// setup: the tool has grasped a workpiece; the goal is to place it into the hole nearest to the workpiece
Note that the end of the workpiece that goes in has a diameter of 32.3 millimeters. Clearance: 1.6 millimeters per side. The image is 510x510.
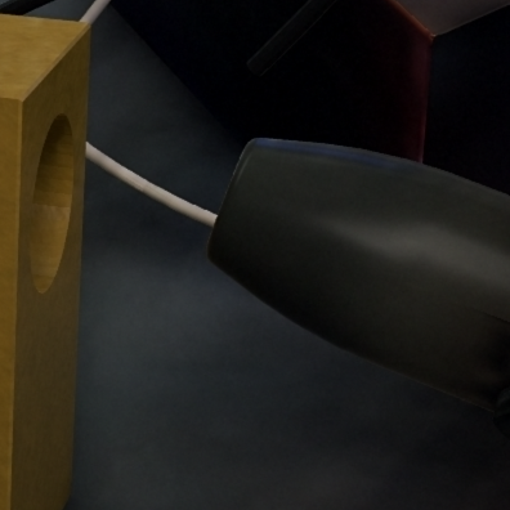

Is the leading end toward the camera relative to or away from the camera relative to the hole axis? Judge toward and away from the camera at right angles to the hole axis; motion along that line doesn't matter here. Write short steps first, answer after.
Leading end at (226, 196), hole at (52, 203)
Gap along the axis ≈ 34.7 mm
Pushed straight in, it lands at (49, 176)
Its miss has a component of 6.8 px toward the camera
Scale that way ≈ 1.11 px/mm
Offset = 6.8 / 1.11 = 6.1 mm
=> toward
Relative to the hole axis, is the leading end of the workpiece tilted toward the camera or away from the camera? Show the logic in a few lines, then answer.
If it were straight, the workpiece would be seen about 83° from end-on
It's seen about 88° from end-on
Its rear end leans 88 - 83 = 5° away from the camera, so its leading end points toward the camera
=> toward
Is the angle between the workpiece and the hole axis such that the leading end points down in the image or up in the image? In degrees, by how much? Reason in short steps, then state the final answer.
Leading end at (226, 196)
50 mm back along its center line: (474, 292)
If it were straight, that would be at (492, 227)
The difference has a component of 66.7 px down in the image
At about 5.35 px/mm, that's 66.7 / 5.35 = 12.5 mm
Its rear end leans asin(12.5 / 50) = 14° that way, so its leading end points up in the image
=> up, 14 deg
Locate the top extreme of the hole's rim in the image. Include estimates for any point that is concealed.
(63, 113)
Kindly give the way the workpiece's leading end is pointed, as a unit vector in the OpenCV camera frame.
[-0.93, -0.36, 0.09]
